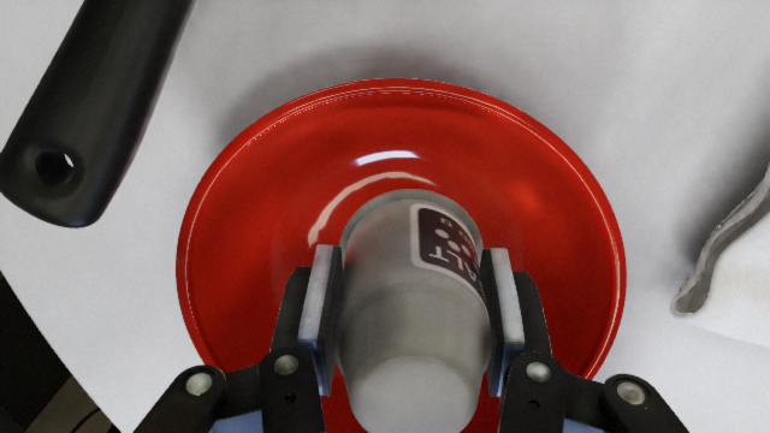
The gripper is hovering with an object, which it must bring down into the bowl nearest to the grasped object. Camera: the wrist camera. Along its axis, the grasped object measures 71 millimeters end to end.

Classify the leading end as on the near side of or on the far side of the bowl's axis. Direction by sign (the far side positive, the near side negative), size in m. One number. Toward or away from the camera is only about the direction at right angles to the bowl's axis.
-0.026
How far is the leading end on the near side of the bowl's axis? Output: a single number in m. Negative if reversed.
0.026
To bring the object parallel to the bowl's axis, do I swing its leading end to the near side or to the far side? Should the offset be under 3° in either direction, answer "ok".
ok
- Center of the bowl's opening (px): (397, 303)
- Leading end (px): (410, 253)
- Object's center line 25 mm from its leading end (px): (411, 293)
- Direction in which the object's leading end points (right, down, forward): [0.03, -0.40, 0.92]
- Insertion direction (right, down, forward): [0.04, -0.40, 0.91]
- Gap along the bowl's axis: 0.011 m
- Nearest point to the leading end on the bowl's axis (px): (396, 321)
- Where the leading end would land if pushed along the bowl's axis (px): (410, 238)
